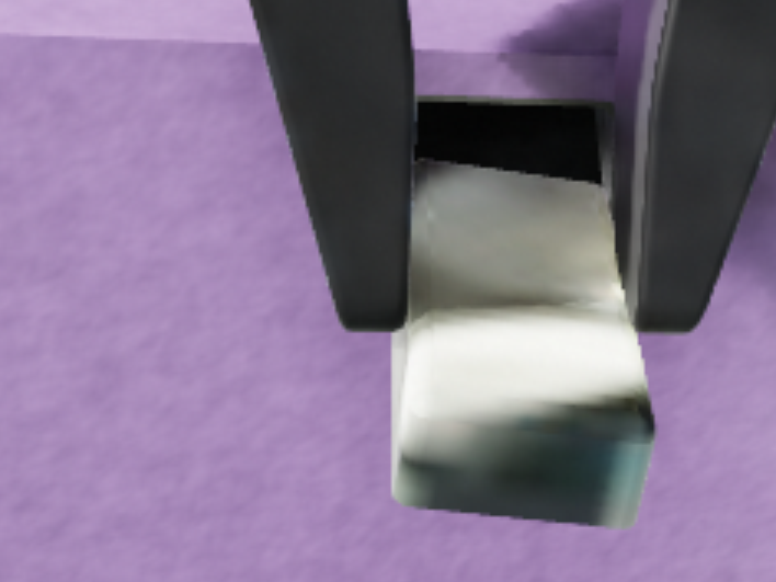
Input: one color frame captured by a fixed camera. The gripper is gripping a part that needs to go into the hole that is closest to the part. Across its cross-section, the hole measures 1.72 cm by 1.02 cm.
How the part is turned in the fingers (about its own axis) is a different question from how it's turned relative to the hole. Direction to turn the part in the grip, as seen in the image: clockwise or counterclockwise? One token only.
counterclockwise
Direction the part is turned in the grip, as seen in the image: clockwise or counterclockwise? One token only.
clockwise
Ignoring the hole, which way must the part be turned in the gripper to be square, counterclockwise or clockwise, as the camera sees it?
It must be turned counterclockwise in the gripper.
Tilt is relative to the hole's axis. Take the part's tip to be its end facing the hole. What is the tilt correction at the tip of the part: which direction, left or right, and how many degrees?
Right, 2°
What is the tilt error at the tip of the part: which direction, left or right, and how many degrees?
Left, 2°
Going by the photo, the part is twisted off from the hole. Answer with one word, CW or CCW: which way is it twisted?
CW
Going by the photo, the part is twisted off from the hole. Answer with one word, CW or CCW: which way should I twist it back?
CCW
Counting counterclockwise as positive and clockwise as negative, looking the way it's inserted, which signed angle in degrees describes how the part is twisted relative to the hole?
-8°
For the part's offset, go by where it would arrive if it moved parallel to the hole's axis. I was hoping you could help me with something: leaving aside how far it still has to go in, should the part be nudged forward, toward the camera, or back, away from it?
back
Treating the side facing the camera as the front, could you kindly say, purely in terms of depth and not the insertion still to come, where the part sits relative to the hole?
In front of it
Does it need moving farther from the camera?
Yes.
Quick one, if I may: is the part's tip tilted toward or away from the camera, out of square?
Away
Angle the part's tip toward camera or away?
toward
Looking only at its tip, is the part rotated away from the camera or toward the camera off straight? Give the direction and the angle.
Away from the camera, 5°
